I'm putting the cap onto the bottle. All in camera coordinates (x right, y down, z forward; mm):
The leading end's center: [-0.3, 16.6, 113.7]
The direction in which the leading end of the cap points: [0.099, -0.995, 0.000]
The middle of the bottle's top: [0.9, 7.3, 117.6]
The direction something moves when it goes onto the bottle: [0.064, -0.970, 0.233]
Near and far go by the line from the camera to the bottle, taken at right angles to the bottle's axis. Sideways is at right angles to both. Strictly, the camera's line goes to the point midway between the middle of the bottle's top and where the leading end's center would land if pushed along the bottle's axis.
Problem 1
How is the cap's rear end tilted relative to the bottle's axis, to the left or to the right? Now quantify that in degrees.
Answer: 2° left
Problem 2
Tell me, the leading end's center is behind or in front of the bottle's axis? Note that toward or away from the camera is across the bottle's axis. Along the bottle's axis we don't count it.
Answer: in front
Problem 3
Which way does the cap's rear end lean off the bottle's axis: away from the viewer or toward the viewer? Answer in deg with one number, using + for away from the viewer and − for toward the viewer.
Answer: 13
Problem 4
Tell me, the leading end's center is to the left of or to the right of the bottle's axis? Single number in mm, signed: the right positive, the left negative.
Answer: -0.6
